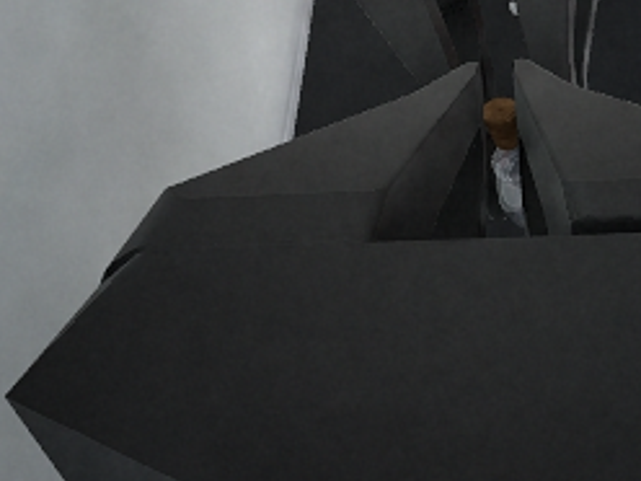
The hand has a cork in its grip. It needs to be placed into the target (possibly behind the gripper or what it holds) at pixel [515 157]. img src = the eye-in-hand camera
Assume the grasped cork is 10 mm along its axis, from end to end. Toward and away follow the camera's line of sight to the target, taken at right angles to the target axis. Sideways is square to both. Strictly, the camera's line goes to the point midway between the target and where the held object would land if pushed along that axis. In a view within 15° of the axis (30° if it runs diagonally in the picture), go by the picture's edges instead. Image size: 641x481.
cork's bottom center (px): [509, 143]
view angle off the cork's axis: 45°
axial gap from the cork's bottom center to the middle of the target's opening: 1.1 mm
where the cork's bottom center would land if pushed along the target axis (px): [511, 145]
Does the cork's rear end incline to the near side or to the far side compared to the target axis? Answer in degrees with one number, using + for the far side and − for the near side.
10
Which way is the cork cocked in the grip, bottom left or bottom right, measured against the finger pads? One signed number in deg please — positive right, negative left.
10
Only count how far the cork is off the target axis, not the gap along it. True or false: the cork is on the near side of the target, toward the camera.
False
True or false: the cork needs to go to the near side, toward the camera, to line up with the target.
True
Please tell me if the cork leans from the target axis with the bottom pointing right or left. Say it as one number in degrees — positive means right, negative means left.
-11
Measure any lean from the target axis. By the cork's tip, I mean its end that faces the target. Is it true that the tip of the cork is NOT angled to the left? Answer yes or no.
no
